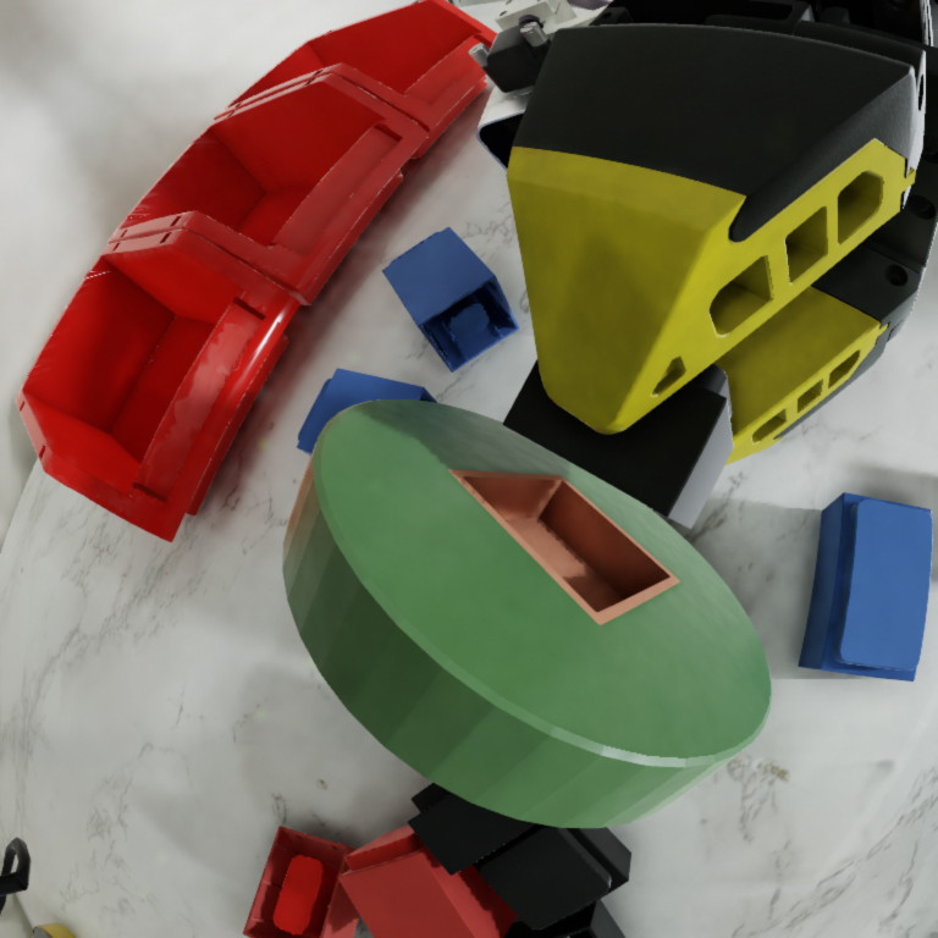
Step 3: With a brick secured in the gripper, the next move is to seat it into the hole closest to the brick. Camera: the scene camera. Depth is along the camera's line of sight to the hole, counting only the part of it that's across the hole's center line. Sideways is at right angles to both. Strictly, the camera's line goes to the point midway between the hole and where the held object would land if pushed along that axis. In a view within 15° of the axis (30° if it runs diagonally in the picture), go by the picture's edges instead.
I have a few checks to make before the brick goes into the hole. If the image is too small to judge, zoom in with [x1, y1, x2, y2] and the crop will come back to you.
[340, 330, 800, 790]
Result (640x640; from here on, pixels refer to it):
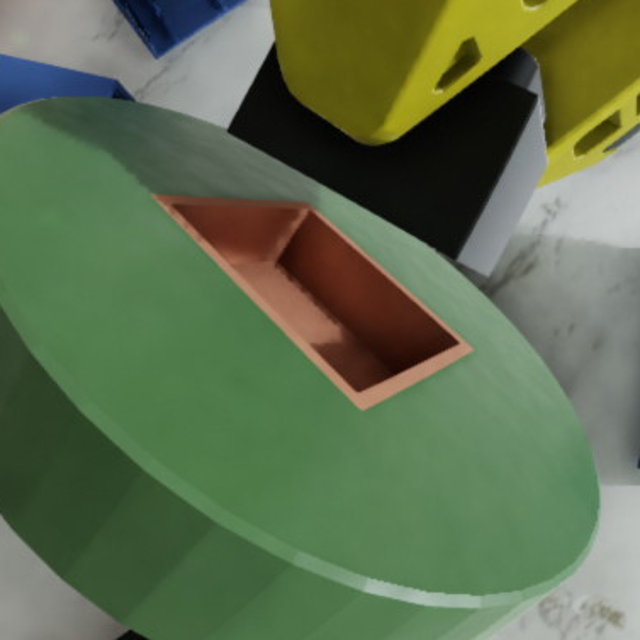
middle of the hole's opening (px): [328, 280]
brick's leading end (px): [371, 211]
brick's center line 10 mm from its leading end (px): [407, 144]
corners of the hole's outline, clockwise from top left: [169, 204], [309, 209], [460, 343], [357, 393]
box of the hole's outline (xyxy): [169, 204, 460, 393]
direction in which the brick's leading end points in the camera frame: [-0.47, 0.88, 0.12]
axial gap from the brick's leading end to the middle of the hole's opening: 11.2 mm
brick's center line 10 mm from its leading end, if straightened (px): [412, 147]
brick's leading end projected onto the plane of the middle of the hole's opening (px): [326, 278]
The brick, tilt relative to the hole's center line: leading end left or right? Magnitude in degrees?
4.5° right
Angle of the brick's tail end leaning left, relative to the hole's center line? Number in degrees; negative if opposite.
4.5
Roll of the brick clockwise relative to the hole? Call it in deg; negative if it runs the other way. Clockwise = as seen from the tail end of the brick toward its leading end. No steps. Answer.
-4.0
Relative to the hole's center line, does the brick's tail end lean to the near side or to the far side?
far side
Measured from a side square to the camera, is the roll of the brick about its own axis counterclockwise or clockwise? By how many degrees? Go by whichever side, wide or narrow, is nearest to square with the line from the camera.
18.6° clockwise
